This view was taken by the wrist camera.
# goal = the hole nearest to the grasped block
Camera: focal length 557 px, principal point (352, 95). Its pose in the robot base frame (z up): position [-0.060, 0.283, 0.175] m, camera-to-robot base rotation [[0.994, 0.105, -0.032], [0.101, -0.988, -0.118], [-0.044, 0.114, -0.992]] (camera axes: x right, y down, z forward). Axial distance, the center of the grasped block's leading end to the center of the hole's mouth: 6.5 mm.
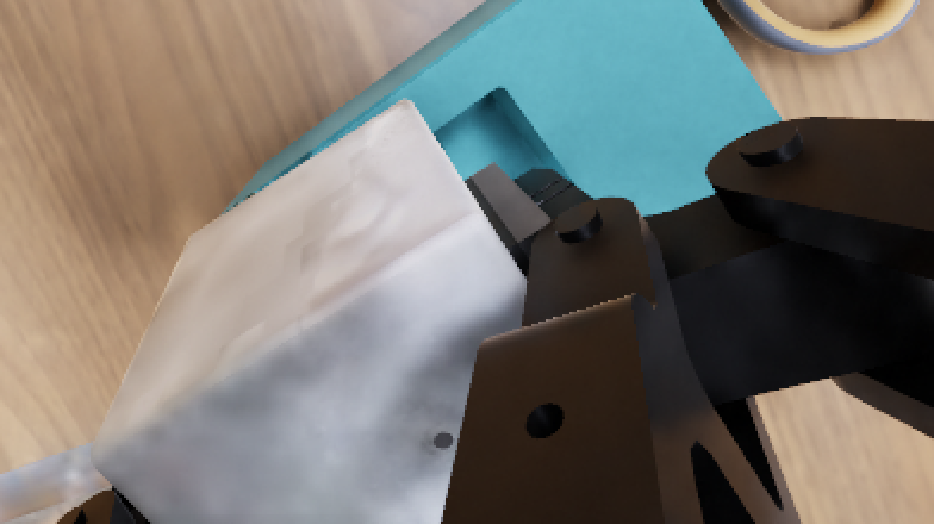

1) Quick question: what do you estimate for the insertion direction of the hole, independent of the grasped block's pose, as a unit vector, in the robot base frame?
[0.00, 0.00, -1.00]
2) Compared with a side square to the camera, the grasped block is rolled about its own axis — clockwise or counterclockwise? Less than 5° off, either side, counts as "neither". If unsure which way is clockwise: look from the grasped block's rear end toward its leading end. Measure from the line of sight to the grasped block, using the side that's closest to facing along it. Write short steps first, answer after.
Across its leading end, its midline runs from (262, 327) to (474, 197)
Square to the camera, that would run from (241, 284) to (490, 244)
So it's rolled about 25° counterclockwise
Answer: Counterclockwise
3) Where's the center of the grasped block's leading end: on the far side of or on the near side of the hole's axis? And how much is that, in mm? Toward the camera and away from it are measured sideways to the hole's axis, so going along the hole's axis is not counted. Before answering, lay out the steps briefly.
Leading end at (366, 264), hole at (469, 262)
Gap along the axis ≈ 6.5 mm
Pushed straight in, it lands at (366, 252)
Its miss has a component of 26.5 px to the near side
Scale that way ≈ 4.28 px/mm
Offset = 26.5 / 4.28 = 6.2 mm
Answer: Near side, 6.2 mm
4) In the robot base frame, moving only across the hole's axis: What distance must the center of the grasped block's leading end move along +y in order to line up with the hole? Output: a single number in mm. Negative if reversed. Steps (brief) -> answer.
Move right ≈ 22.3 mm, along [0.96, 0.28, 0.00]
Move to the far side ≈ 6.2 mm, along [0.28, -0.96, 0.00]
y: 22.3 × 0.28 + 6.2 × -0.96 = 0.3 mm
Answer: +0.3
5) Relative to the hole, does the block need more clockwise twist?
No.
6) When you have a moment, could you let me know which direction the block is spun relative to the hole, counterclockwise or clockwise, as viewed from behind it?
Clockwise
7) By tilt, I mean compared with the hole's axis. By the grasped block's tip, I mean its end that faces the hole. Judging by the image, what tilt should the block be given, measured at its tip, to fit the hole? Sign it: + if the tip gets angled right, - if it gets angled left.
4°
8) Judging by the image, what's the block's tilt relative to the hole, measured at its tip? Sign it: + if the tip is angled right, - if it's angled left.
-4°
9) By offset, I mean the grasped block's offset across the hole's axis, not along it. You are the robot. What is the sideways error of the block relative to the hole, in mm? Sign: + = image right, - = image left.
-22.3 mm
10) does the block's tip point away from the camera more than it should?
no
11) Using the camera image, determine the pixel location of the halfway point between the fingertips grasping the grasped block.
(371, 304)
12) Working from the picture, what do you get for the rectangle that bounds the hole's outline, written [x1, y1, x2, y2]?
[290, 83, 652, 427]
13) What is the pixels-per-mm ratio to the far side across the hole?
4.3
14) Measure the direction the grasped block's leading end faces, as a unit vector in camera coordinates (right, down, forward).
[-0.06, -0.24, 0.97]
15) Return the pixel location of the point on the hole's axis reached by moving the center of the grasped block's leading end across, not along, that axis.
(474, 274)
